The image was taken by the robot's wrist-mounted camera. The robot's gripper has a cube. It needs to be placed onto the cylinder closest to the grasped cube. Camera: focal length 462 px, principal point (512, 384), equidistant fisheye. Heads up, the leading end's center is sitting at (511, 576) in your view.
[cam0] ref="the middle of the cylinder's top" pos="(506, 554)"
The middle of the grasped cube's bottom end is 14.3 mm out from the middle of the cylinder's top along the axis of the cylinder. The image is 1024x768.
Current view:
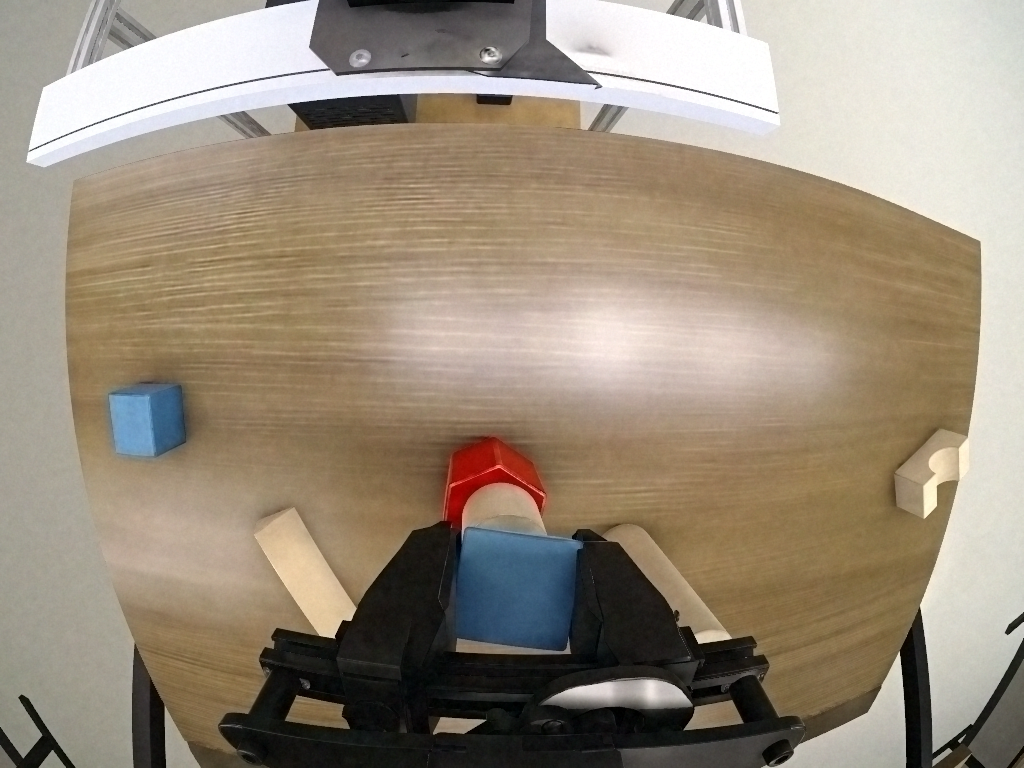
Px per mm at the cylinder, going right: 3.1
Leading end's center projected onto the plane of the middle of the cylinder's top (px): (507, 553)

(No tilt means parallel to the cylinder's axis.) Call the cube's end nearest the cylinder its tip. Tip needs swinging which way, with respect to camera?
Toward the camera.

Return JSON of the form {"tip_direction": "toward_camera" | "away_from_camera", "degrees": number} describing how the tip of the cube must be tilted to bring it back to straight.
{"tip_direction": "toward_camera", "degrees": 25.6}

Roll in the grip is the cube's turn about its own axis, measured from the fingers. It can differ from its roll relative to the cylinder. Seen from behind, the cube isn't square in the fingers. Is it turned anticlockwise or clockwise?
clockwise
